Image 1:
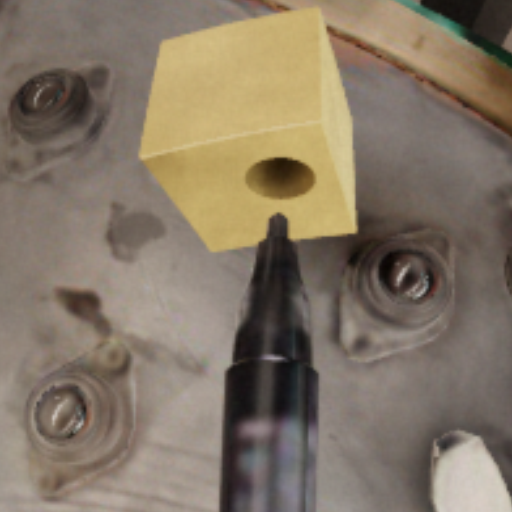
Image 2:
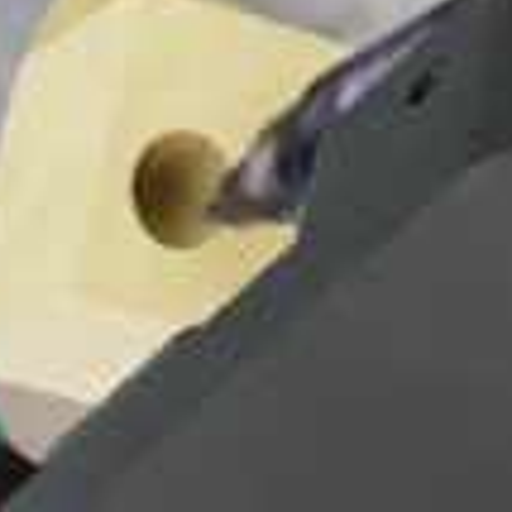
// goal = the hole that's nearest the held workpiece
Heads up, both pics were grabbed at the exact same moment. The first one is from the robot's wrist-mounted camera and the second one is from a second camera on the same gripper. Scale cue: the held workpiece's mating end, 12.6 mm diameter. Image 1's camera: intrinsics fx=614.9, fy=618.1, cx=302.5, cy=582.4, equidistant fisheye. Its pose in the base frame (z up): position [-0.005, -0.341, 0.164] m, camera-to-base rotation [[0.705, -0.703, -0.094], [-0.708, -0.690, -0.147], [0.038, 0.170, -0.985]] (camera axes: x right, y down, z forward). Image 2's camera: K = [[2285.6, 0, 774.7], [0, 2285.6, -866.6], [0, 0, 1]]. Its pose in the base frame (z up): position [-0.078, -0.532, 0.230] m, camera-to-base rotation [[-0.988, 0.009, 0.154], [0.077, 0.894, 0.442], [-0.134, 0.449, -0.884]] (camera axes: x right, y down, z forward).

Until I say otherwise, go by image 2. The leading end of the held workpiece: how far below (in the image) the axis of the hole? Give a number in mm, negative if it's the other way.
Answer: 4.3
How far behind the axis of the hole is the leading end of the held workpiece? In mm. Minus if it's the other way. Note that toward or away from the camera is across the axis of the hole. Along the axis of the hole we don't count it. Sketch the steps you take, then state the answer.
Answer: Image 2: leading end at (211, 216), hole at (183, 189)
Image 1: leading end at (278, 214), hole at (280, 179)
Let g be the gap along the axis, d the offset away from image 2's camera, and s the offset downward in image 2
s ≈ 4.3 mm
In image 2 it looks 1.7 mm out along the axis: 0.49 g + 0.87 d - 0.01 s = 1.7
In image 1 it looks 6.4 mm out along the axis: 0.78 g + 0.52 d - 0.36 s = 6.4
Solving: g = 14.2 mm, d = -6.0 mm
Answer: -6.0
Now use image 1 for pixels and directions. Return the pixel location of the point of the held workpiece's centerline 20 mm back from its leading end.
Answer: (274, 315)
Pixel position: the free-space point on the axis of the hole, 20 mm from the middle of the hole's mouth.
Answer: (278, 262)
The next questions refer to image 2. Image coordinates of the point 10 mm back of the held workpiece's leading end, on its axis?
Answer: (256, 191)
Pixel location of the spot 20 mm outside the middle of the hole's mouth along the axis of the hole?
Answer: (262, 145)
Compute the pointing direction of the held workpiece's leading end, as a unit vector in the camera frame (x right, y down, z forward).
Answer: [-0.64, 0.54, 0.54]
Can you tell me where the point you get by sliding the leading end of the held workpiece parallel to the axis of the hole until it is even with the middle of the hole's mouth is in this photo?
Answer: (155, 246)
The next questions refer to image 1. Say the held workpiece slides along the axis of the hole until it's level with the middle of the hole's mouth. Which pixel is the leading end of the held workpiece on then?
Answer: (280, 155)
